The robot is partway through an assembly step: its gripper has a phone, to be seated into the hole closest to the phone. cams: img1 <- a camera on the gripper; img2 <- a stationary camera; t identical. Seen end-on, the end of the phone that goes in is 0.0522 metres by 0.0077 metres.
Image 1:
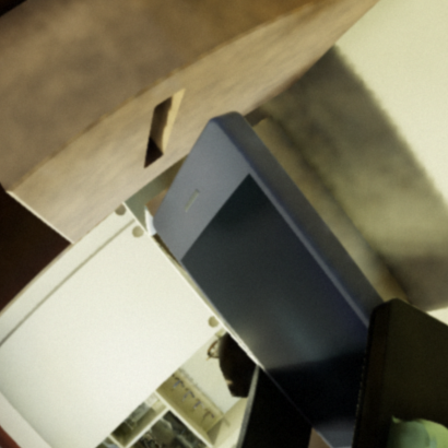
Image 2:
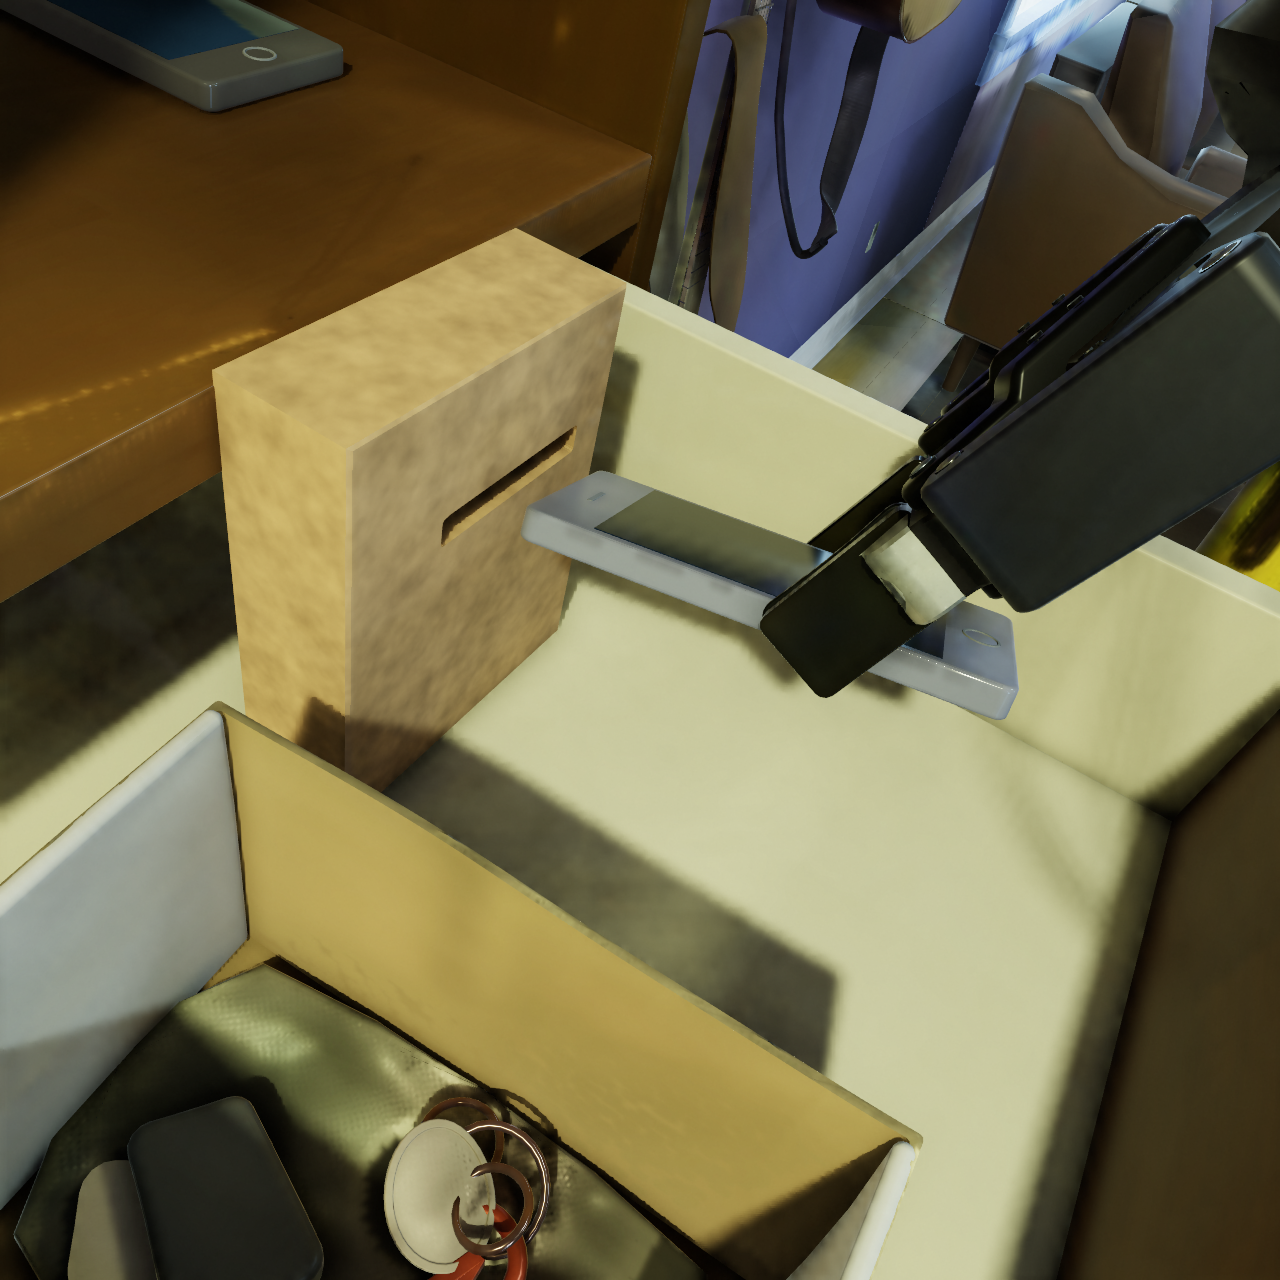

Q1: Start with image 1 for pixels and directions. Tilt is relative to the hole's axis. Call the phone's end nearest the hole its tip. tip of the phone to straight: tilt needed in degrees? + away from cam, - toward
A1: -10°
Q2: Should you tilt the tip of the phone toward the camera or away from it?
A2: toward
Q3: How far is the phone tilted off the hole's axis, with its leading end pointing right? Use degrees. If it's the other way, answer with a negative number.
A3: 1
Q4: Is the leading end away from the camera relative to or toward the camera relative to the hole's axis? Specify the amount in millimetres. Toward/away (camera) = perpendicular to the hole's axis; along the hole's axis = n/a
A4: toward, 2.3 mm
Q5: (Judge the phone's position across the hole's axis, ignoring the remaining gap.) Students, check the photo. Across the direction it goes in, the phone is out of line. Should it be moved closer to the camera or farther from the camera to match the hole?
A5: Farther
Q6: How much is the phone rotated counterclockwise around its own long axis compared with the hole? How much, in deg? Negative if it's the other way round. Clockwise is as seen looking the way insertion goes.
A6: -22
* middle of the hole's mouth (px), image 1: (159, 136)
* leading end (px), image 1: (184, 170)
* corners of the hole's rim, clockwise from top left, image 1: (154, 106), (185, 87), (163, 155), (143, 169)
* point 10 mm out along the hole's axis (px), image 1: (180, 163)
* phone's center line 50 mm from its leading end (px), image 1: (297, 318)
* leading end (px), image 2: (560, 499)
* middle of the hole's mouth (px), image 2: (512, 482)
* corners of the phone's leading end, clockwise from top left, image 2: (522, 503), (599, 468), (591, 495), (514, 535)
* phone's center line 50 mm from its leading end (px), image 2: (757, 572)
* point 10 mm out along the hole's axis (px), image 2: (546, 501)
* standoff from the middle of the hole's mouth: 12.3 mm
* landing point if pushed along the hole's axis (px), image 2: (518, 475)
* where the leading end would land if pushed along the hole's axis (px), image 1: (157, 135)
